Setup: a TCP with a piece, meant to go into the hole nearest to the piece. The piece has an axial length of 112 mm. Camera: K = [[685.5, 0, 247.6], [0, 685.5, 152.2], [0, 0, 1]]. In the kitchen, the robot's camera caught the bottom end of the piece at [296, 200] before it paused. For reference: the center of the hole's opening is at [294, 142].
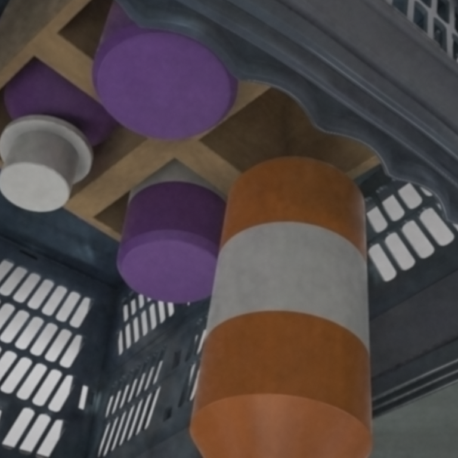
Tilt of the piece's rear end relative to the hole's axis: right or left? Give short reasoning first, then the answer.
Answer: Leading end at [296, 200]
50 mm back along its center line: [285, 351]
If it were straight, that would be at [300, 350]
The difference has a component of 14.9 px left
At about 4.14 px/mm, that's 14.9 / 4.14 = 3.6 mm
Its rear end leans asin(3.6 / 50) = 4° that way, so its leading end points right
Final answer: Left
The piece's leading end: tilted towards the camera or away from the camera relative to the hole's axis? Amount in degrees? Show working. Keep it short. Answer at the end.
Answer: If it were straight, the piece would be seen about 46° from end-on
It's seen about 47° from end-on
Its rear end leans 47 - 46 = 1° away from the camera, so its leading end points towards the camera
Final answer: 1 degree towards
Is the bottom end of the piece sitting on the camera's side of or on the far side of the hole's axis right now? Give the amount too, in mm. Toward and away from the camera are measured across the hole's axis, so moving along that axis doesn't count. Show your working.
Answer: Leading end at [296, 200], hole at [294, 142]
Gap along the axis ≈ 33.4 mm
Pushed straight in, it lands at [293, 127]
Its miss has a component of 15.3 px towards the camera
Scale that way ≈ 2.26 px/mm
Offset = 15.3 / 2.26 = 6.8 mm
Final answer: 6.8 mm to the camera's side
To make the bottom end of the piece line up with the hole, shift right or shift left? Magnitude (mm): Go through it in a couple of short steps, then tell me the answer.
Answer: Leading end at [296, 200], hole at [294, 142]
Gap along the axis ≈ 33.4 mm
Pushed straight in, it lands at [293, 127]
Its miss has a component of 0.5 px left
Scale that way ≈ 2.99 px/mm
Offset = 0.5 / 2.99 = 0.2 mm
Final answer: 0.2 mm right
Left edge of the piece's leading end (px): [232, 198]
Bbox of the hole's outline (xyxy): [197, 62, 391, 209]
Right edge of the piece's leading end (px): [361, 202]
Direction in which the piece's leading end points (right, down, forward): [0.10, -0.68, 0.73]
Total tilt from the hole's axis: 4 degrees
